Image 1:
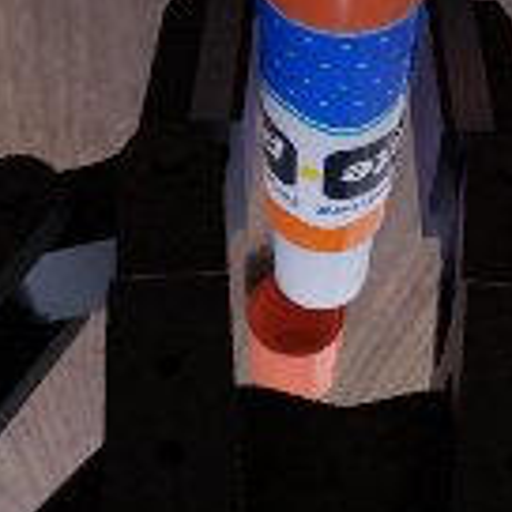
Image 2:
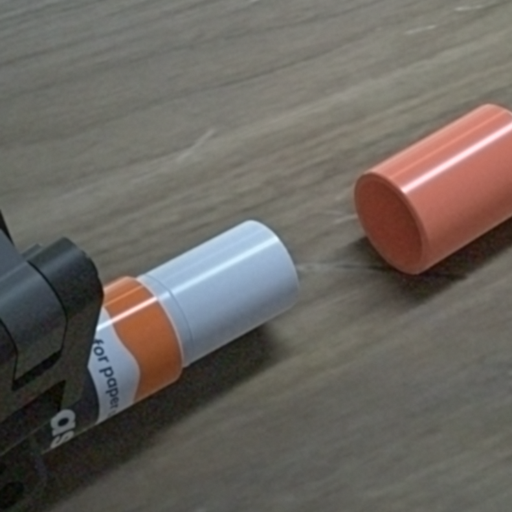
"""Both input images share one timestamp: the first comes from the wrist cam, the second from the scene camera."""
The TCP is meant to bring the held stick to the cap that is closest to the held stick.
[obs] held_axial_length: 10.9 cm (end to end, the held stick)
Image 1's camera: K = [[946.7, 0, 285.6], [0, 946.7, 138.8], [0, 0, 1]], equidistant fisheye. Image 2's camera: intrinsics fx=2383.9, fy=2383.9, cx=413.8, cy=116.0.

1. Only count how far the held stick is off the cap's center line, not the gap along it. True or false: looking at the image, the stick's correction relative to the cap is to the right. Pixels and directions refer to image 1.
False
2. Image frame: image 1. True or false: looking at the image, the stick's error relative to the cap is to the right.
True
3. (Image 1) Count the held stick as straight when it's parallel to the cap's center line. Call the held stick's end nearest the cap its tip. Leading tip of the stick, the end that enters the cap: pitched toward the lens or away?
Away
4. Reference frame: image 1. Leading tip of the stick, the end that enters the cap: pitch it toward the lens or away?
Toward the lens
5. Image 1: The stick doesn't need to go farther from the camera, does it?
Yes, it does.
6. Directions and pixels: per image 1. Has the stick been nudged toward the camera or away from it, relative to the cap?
Toward it
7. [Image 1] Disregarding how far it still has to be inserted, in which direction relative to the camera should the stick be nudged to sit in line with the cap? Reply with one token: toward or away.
away
